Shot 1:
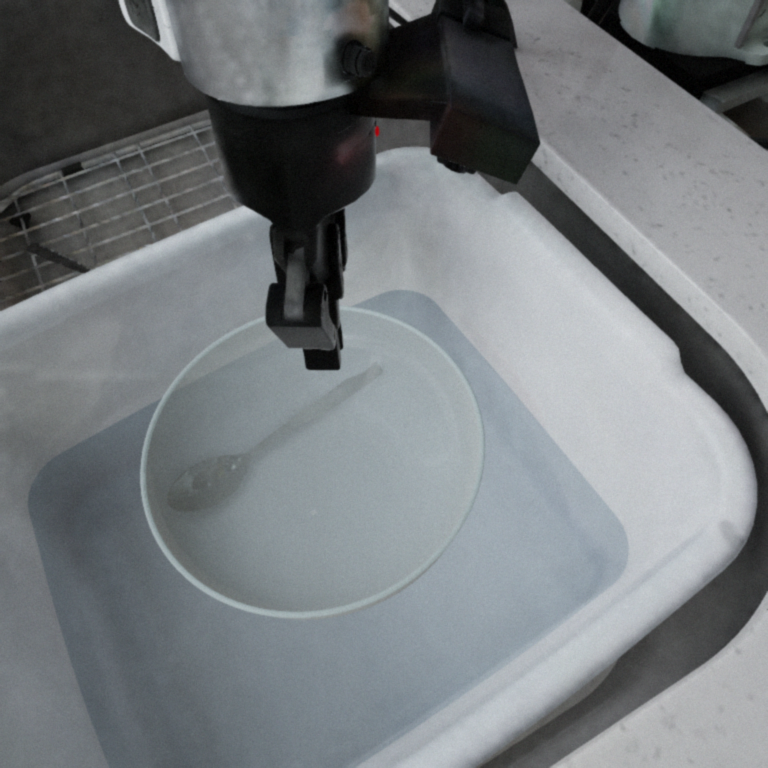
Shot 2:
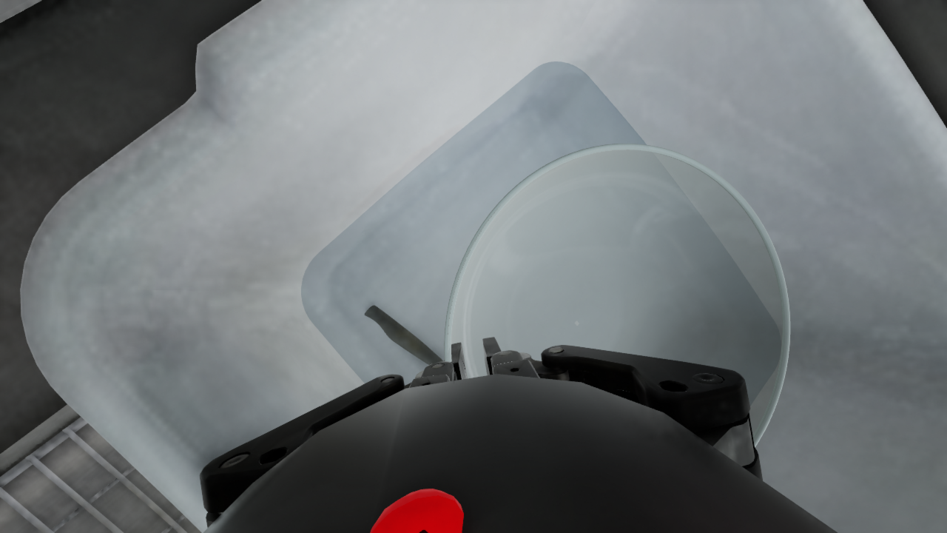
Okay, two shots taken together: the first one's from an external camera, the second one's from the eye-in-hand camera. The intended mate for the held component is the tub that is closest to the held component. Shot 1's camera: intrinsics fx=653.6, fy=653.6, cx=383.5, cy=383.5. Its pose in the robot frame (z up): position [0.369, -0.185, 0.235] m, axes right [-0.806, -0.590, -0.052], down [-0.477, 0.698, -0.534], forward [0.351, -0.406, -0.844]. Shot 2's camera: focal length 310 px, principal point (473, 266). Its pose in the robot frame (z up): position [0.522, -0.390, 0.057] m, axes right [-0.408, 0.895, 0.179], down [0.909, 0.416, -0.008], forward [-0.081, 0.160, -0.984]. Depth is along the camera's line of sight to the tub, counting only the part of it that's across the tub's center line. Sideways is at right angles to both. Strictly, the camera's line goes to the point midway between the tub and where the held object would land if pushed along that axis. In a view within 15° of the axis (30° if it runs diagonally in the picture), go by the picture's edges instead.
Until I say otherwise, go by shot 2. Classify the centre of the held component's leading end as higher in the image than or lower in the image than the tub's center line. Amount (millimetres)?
3.2 mm higher

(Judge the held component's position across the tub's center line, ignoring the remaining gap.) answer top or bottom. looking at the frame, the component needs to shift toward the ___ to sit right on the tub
bottom
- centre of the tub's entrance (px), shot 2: (586, 325)
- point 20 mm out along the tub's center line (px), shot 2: (602, 330)
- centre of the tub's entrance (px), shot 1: (311, 510)
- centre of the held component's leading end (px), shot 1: (329, 488)
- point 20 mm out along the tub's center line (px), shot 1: (306, 497)
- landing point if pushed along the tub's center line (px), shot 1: (329, 490)
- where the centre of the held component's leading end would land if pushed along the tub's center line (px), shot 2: (567, 314)

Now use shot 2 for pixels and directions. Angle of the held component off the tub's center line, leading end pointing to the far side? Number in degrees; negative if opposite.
-1

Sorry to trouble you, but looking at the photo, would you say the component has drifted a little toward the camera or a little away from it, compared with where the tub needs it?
toward
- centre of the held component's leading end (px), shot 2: (569, 315)
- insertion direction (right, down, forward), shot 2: [-0.18, 0.01, 0.98]
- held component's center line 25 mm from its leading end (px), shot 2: (589, 321)

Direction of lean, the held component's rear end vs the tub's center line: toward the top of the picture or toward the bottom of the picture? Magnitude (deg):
1° down

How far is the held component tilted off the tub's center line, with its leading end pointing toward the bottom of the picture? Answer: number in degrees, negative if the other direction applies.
-1
